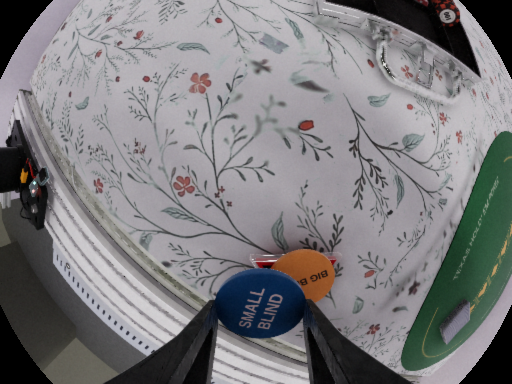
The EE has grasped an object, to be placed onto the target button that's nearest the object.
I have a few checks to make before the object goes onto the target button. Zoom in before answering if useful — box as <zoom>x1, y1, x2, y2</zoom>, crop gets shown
<zoom>130, 114, 400, 384</zoom>
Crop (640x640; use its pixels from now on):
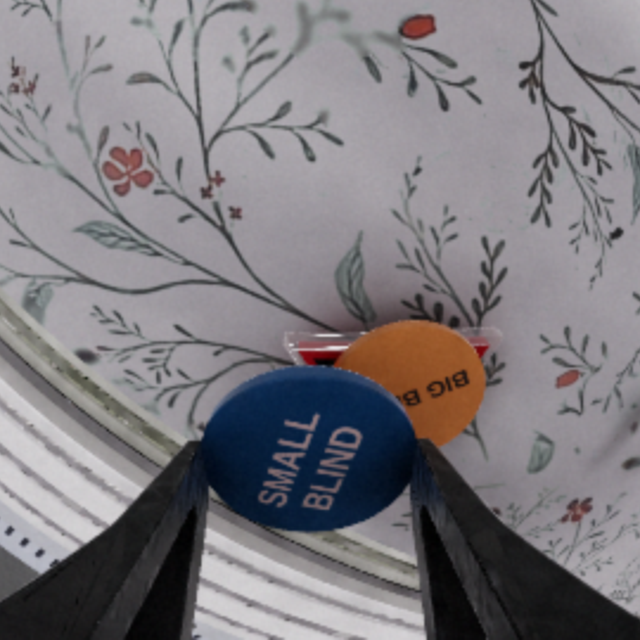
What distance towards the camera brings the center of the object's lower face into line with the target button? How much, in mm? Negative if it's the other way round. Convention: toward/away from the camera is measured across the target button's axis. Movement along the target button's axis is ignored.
-11
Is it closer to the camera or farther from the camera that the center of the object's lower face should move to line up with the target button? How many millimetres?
11 mm farther
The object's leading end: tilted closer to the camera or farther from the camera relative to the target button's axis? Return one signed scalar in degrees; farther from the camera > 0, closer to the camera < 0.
1
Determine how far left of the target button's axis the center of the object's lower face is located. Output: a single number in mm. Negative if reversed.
27
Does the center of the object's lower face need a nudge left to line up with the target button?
no
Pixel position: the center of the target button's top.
(408, 399)
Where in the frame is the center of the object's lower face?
(309, 451)
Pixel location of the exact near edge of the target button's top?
(401, 328)
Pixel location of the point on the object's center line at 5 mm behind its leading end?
(309, 465)
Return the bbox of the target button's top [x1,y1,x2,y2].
[326, 327, 486, 459]
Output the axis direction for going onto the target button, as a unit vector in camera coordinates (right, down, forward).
[0.04, -0.13, 0.99]
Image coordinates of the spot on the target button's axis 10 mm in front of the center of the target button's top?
(414, 419)
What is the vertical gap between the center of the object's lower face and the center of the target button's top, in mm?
30
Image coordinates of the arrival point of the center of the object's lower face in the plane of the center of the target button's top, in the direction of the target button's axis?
(311, 384)
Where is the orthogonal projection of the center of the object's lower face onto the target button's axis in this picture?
(428, 465)
